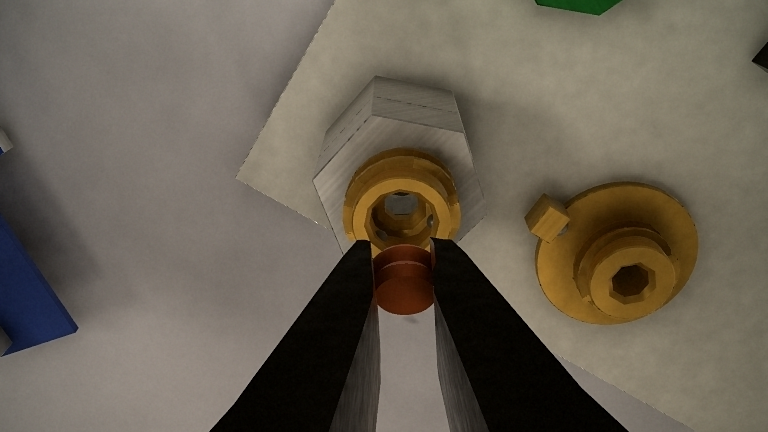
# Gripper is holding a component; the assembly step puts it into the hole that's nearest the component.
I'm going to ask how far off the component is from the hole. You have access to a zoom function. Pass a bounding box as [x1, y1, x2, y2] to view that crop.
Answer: [300, 140, 490, 330]
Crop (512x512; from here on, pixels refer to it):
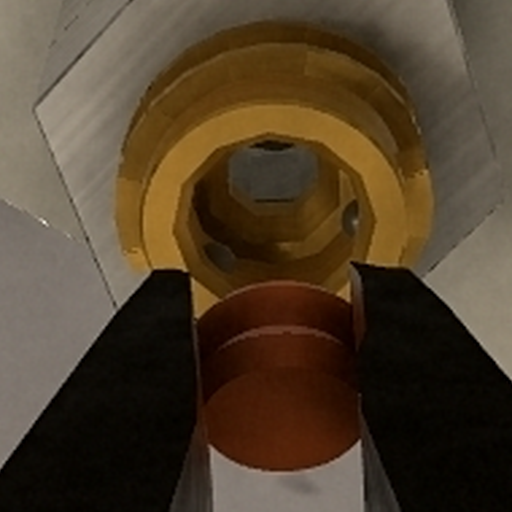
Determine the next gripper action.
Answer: Swing the component's rear end 18° closer to the camera, pivoting on its leading end. Move the component 0.0020 m farther from the camera. Then slide it straight in.
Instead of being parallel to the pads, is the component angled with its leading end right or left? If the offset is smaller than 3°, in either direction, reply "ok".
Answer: ok
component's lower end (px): (280, 335)
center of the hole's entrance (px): (274, 226)
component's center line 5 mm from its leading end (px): (283, 395)
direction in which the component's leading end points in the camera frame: [-0.01, -0.69, 0.72]
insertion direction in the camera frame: [0.01, -0.43, 0.90]
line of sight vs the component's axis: 48°
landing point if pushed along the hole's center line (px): (276, 202)
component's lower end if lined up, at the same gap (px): (277, 361)
